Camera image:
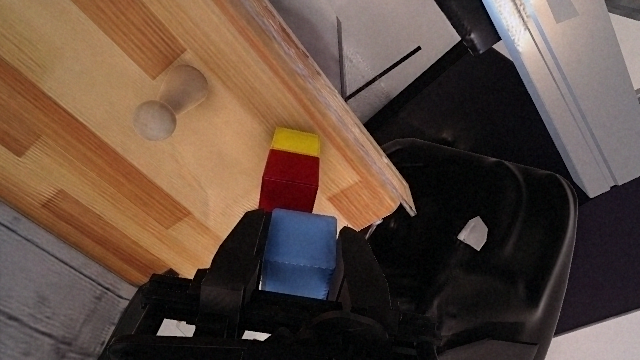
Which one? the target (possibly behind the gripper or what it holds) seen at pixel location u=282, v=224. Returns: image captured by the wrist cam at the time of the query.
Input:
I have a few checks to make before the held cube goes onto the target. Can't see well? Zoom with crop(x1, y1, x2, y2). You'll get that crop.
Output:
crop(150, 40, 450, 340)
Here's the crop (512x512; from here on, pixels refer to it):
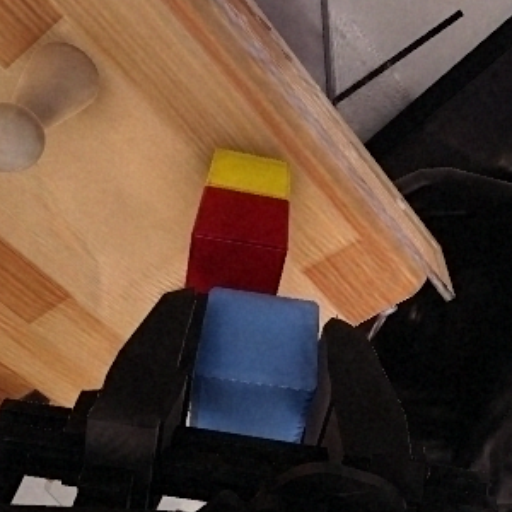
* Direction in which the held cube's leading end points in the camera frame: [0.05, -0.67, 0.74]
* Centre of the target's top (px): (226, 314)

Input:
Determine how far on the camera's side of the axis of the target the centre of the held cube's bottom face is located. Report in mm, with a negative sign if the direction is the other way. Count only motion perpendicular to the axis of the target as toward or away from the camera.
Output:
16.5

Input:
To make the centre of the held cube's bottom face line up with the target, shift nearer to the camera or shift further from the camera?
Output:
Further
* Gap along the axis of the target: 22.0 mm

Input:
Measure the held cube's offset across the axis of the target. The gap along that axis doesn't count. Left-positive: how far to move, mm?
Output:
10.3 mm

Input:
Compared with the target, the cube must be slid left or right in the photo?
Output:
Left

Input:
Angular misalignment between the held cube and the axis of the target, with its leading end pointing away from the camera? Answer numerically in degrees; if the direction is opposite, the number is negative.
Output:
-8

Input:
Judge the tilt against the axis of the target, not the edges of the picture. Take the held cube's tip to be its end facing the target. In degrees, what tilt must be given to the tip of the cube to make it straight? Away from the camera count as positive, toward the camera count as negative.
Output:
+8°
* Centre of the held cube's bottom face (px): (259, 327)
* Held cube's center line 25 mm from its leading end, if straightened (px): (252, 395)

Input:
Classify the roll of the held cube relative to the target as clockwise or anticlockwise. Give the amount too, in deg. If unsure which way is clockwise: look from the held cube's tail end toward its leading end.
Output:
Anticlockwise, 2 degrees
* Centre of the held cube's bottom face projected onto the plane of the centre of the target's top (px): (263, 279)
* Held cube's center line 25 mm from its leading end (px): (250, 403)

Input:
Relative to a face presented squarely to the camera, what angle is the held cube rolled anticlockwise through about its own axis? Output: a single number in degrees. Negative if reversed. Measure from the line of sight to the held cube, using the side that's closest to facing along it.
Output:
-2
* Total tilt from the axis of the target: 8 degrees
